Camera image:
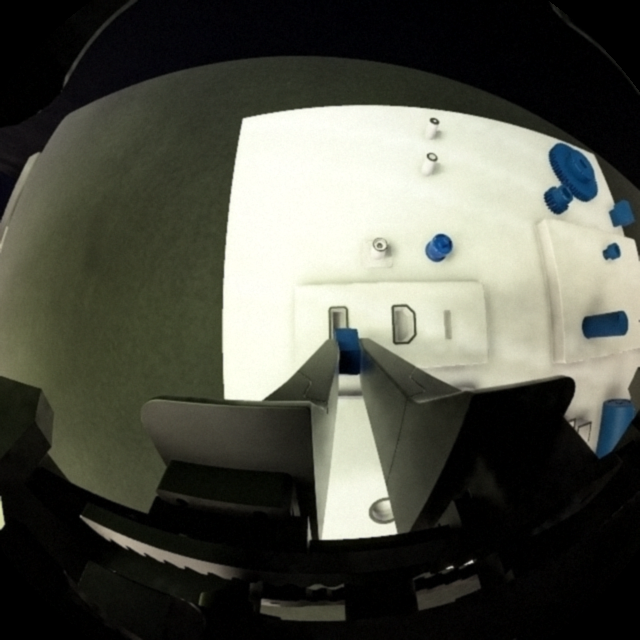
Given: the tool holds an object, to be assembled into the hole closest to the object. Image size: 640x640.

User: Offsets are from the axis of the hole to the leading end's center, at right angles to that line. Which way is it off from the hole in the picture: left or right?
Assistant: Right

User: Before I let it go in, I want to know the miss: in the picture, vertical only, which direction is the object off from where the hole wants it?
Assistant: Down

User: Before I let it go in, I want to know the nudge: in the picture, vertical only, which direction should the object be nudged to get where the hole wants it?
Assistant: Up

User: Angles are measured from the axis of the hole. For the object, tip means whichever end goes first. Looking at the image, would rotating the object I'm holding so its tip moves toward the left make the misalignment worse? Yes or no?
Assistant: Yes

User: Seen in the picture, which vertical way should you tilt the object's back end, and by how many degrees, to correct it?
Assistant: Up, 13.2°

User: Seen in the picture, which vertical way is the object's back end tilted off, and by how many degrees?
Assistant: Down, 13.2°

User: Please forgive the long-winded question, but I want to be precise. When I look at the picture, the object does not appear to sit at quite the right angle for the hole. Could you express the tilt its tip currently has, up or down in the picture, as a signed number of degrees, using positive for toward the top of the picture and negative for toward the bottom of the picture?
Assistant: +13.2°
